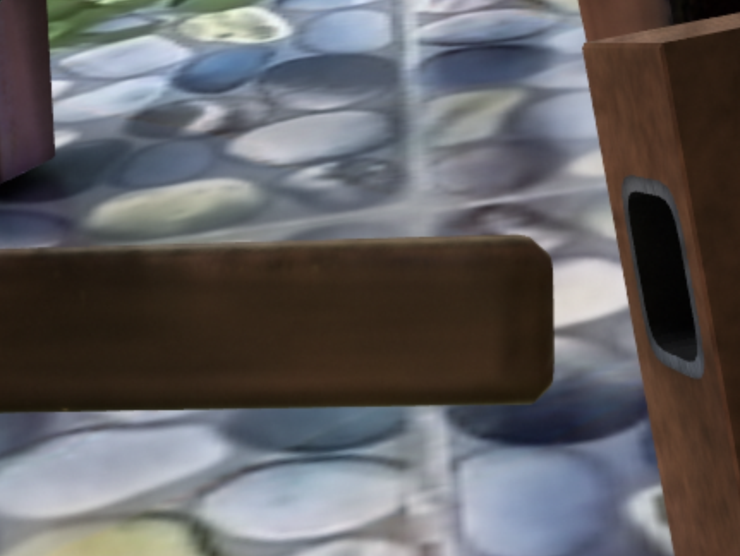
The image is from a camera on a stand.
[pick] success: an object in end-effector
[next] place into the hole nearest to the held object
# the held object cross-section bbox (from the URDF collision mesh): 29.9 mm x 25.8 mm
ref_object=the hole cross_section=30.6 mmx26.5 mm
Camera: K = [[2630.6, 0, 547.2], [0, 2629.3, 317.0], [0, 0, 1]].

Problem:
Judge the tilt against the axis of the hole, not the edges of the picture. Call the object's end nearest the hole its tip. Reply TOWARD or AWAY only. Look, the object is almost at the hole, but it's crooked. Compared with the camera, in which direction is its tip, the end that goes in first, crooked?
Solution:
TOWARD
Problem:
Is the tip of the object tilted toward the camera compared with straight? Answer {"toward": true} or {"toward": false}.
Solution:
{"toward": true}
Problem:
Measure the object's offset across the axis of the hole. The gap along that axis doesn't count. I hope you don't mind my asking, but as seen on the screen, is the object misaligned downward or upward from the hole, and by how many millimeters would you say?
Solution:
Downward, 2.6 mm
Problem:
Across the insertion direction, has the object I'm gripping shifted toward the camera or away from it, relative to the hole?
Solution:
It has shifted toward the camera.
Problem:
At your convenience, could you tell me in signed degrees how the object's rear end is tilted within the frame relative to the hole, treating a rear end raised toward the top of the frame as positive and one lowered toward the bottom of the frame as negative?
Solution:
+11.2°
